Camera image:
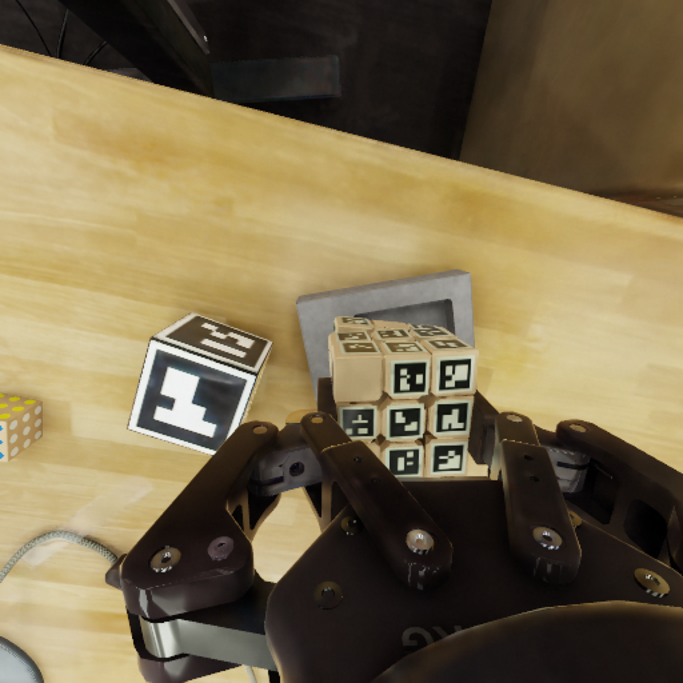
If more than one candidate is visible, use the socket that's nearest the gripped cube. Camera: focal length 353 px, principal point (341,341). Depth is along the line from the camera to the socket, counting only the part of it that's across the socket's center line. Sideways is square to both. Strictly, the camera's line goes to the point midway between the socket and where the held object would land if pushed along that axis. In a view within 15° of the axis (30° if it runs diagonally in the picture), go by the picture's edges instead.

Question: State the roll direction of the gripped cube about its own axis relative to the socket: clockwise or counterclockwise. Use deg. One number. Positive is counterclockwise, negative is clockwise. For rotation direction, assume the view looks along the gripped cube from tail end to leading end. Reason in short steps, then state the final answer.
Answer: Across its leading end, its midline runs from (329,365) to (431,374)
Matched to the socket, that would run from (329,379) to (432,361)
So it's rolled about 15° clockwise
Answer: -15
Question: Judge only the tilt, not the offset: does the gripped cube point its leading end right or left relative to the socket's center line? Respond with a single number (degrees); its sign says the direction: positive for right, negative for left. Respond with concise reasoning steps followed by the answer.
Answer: Leading end at (381,370)
50 mm back along its center line: (399,414)
If it were straight, that would be at (398,416)
The difference has a component of 1.5 px right
At about 2.42 px/mm, that's 1.5 / 2.42 = 0.6 mm
Its tail end leans asin(0.6 / 50) = 1° that way, so its leading end points left
Answer: -1
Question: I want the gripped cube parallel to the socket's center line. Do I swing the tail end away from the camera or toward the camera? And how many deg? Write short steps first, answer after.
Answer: If it were straight, the gripped cube would be seen about 24° from end-on
It's seen about 23° from end-on
Its tail end leans 24 - 23 = 1° toward the camera, so its leading end points away from the camera
Answer: away, 1 degree
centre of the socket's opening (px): (408,353)
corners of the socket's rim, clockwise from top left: (352,314), (453,297), (459,389), (366,404)
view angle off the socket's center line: 23 degrees
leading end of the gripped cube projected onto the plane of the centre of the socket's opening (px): (375,354)
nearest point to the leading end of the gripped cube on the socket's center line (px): (418,369)
